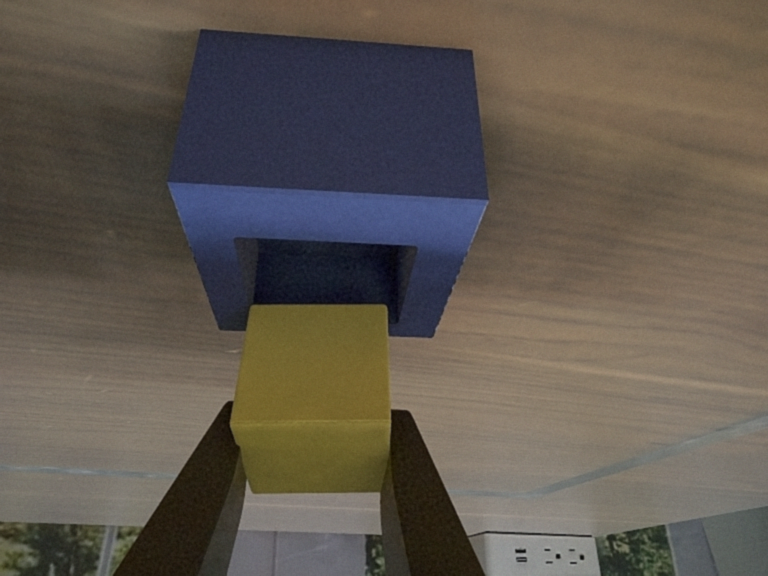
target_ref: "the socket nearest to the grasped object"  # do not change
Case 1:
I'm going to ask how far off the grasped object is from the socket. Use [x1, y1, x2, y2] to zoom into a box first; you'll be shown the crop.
[140, 140, 550, 550]
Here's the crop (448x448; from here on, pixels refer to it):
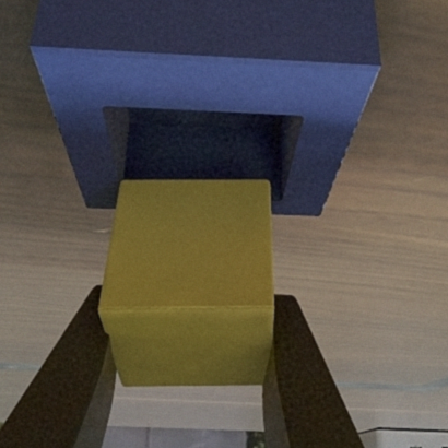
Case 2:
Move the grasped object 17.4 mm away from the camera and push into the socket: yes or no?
No. That move goes the wrong way. Tilt the grasped object's tail end 14 degrees away from the camera, pivoting on its leading end. Twist it 4 degrees clockwise, as seen from its tail end. Shift the grasped object 17.4 mm toward the camera. Then guide it straight in.
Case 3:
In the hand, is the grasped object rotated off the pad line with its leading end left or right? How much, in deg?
1 degree left
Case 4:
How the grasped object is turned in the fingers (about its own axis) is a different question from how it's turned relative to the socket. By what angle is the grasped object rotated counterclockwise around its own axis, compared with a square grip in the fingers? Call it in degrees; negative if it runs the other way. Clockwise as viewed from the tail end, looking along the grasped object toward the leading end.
5
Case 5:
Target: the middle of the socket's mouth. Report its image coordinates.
(203,159)
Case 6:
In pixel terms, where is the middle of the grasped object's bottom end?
(199,224)
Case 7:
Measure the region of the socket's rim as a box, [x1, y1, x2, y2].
[101, 105, 304, 201]
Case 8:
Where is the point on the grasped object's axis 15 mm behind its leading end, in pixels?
(194,297)
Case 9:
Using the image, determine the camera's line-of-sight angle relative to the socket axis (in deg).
61
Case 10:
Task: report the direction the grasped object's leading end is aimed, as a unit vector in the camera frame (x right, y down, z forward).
[-0.02, -0.73, 0.69]
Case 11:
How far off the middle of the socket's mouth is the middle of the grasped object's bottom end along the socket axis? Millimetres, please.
3.4 mm
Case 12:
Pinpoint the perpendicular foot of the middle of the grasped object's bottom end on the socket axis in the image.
(202,179)
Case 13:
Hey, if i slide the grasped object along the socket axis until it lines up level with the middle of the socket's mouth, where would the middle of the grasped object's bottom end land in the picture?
(200,206)
